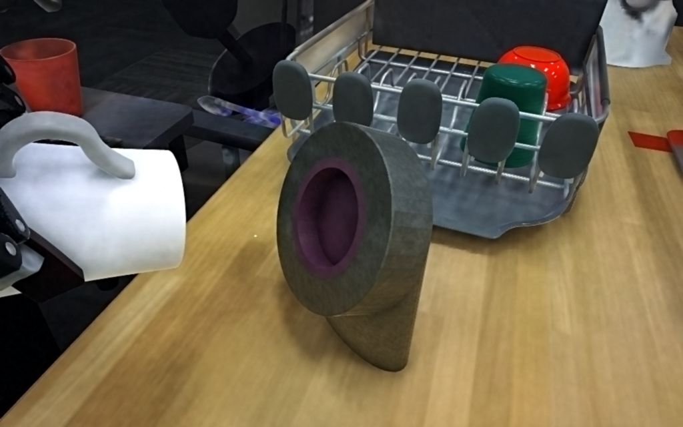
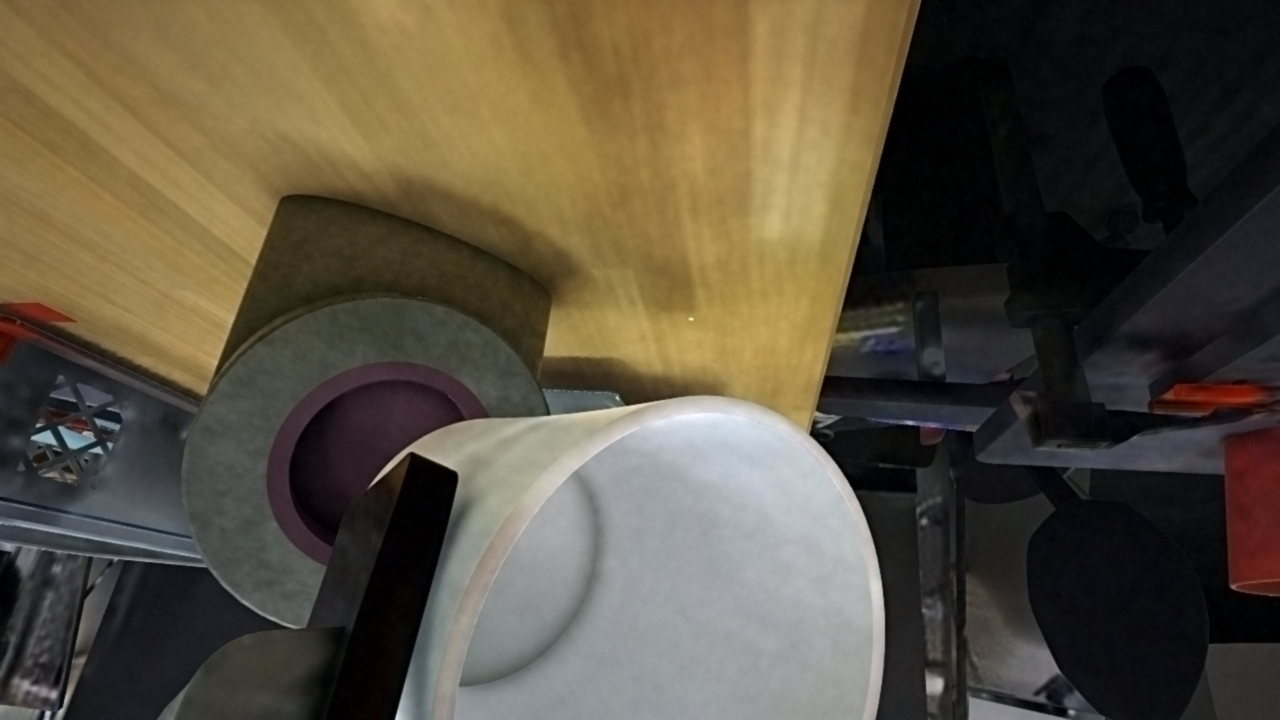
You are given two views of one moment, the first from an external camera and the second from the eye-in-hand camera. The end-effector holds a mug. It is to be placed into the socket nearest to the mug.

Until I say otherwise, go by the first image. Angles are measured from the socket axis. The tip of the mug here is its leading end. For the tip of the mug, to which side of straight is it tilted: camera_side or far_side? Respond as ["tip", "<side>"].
["tip", "camera_side"]
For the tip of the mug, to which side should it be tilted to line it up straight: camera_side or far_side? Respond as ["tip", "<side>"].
["tip", "far_side"]
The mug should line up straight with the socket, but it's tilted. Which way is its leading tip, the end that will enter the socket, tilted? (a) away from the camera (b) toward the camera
b
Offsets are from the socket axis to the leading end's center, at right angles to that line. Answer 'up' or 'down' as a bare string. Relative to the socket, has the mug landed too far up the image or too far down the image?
down
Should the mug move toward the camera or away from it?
toward
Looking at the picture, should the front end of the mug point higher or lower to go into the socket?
lower
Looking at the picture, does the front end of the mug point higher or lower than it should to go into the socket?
higher
